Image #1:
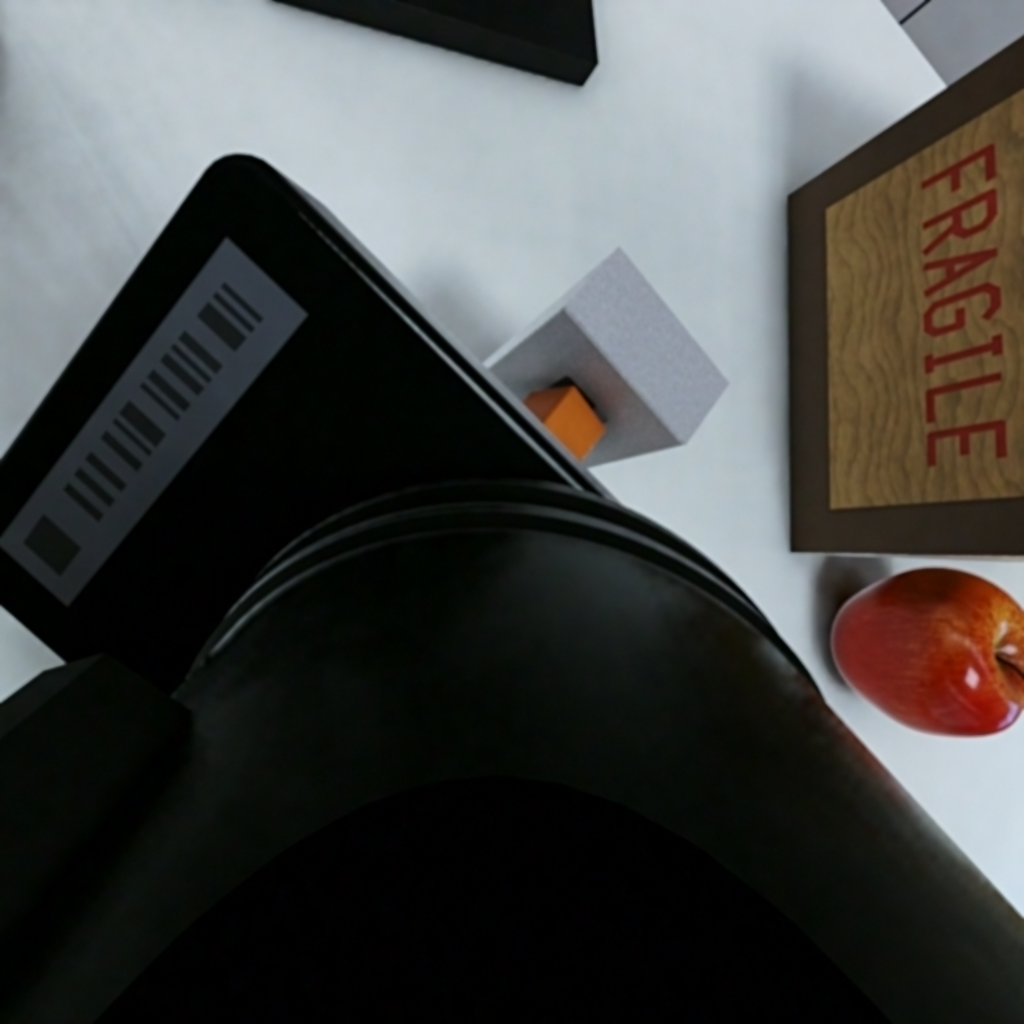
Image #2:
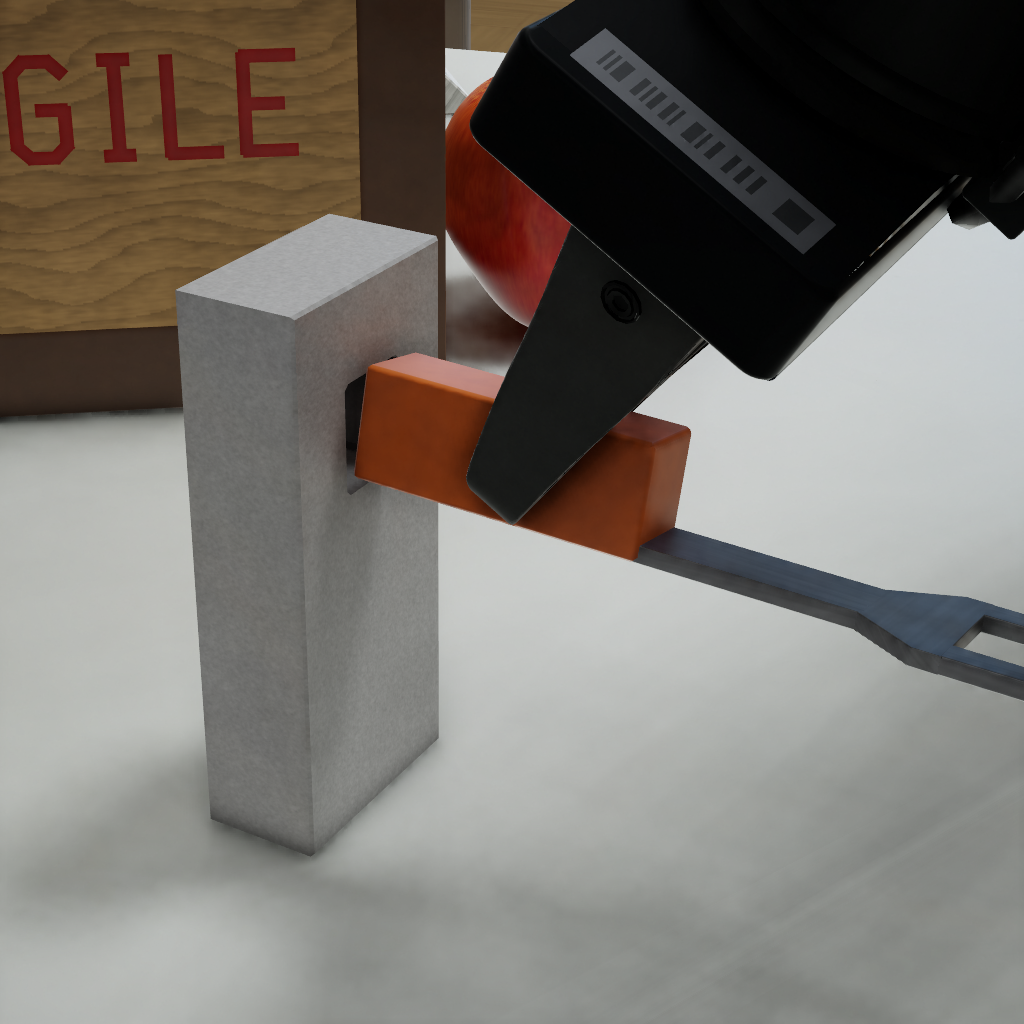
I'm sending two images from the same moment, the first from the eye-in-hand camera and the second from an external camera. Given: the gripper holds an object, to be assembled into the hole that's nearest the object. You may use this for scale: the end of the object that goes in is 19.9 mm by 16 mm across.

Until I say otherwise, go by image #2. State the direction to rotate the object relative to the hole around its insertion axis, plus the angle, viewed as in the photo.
counterclockwise, 12°
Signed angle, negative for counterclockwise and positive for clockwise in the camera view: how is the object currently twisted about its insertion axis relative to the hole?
12°
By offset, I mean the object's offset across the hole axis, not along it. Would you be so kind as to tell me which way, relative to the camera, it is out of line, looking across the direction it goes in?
Toward the camera
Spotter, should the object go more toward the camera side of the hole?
No
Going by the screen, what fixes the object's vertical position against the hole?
Bring it lower
